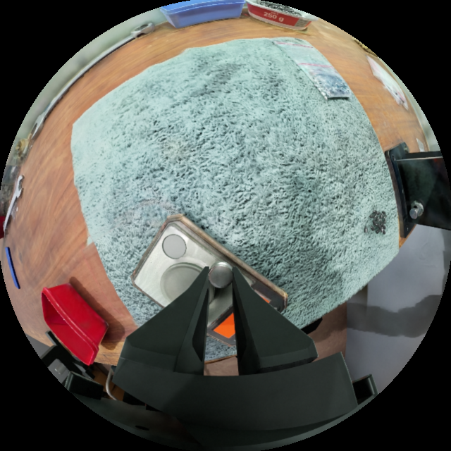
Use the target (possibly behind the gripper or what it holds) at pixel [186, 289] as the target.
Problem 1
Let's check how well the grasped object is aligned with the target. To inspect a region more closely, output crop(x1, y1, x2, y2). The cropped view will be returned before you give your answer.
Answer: crop(80, 110, 310, 340)
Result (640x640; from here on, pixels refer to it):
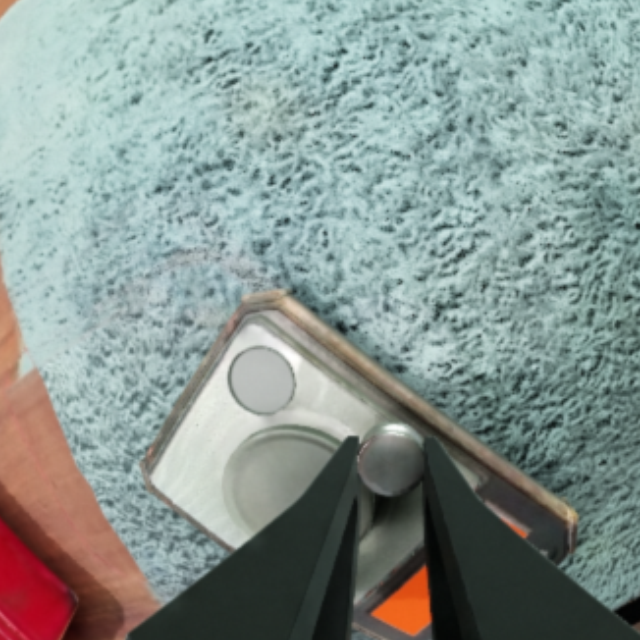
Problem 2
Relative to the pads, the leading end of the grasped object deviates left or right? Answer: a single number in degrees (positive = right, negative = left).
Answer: 0
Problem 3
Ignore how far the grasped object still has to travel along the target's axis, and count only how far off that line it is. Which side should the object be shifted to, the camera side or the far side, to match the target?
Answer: The far side, 25.5 mm.
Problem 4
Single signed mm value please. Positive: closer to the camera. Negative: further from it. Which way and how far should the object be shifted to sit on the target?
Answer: -25.5
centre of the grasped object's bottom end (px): (391, 451)
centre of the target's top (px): (295, 501)
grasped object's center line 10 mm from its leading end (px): (391, 464)
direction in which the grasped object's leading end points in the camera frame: [-0.01, -0.04, 1.00]
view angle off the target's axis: 33°
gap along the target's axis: 3.6 mm
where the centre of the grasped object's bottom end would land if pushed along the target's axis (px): (392, 445)
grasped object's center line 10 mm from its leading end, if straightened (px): (391, 467)
